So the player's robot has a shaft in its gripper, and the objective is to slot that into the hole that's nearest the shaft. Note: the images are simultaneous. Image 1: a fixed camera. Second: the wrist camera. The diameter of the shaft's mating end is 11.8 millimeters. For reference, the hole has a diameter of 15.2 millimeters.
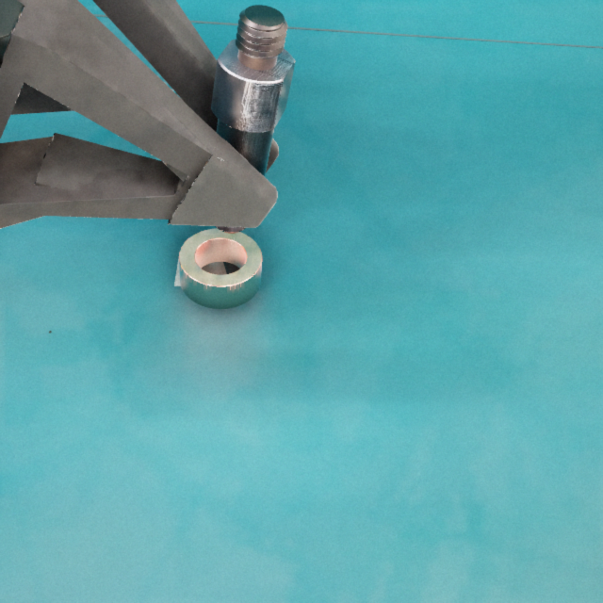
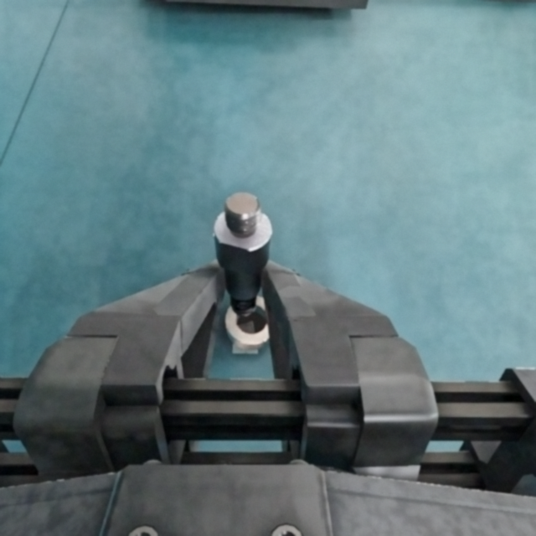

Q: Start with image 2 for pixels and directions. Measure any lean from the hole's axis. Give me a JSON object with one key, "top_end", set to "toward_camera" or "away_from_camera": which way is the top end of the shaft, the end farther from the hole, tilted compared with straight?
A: {"top_end": "away_from_camera"}

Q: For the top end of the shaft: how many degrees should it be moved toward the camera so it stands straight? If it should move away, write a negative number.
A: +6.2°

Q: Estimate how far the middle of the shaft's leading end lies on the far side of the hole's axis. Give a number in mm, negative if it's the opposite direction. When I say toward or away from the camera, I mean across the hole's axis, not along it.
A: 2.1

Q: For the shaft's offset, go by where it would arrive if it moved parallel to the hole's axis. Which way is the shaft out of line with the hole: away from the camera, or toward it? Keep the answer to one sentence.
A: It is out of line away from the camera.

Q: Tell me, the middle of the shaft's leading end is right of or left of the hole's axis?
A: left

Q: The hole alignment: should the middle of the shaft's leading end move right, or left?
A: right
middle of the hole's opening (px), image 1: [220, 256]
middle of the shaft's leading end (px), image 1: [228, 222]
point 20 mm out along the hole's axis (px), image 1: [221, 205]
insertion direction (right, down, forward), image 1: [-0.08, 0.67, 0.74]
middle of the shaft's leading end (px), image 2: [243, 306]
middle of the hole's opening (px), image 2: [251, 318]
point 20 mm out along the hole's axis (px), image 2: [252, 302]
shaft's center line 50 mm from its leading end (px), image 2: [243, 237]
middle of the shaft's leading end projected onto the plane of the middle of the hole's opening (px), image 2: [244, 314]
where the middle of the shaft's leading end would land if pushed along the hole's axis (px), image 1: [228, 247]
